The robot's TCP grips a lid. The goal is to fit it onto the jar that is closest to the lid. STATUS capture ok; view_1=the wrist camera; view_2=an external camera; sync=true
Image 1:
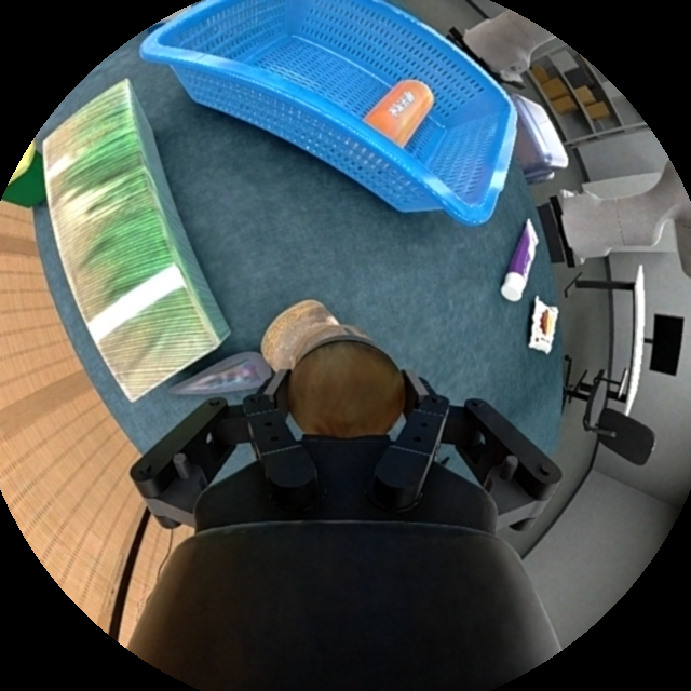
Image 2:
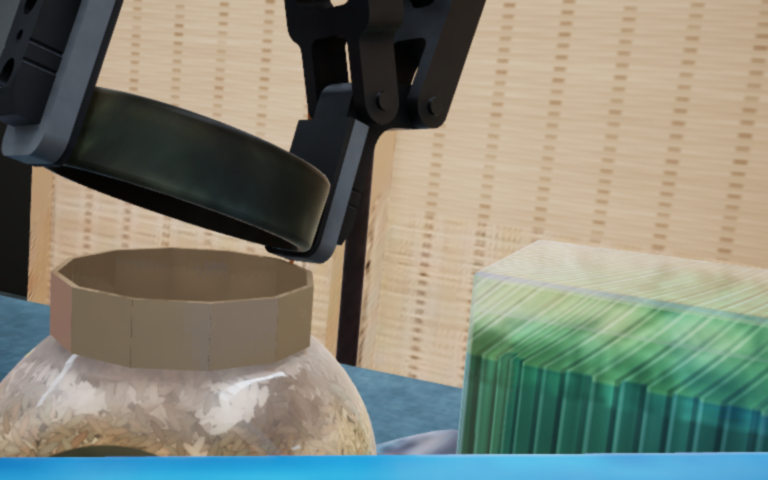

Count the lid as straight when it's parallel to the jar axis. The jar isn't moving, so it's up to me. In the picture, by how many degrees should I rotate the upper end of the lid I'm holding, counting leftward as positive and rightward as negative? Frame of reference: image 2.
16°
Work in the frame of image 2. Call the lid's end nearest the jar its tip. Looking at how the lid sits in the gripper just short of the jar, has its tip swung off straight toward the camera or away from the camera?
Its tip has swung 13° toward the camera.
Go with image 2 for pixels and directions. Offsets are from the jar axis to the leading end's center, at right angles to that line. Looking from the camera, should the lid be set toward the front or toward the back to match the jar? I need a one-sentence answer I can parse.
It should be set toward the front.
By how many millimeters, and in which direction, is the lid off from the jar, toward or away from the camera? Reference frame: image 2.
7.0 mm away from the camera
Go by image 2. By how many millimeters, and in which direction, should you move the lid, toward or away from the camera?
7.0 mm toward the camera
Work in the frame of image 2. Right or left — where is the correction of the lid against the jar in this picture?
Right
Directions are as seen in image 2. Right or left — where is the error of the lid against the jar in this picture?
Left
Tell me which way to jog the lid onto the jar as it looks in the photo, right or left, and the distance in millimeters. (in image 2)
Right, 3.5 millimeters
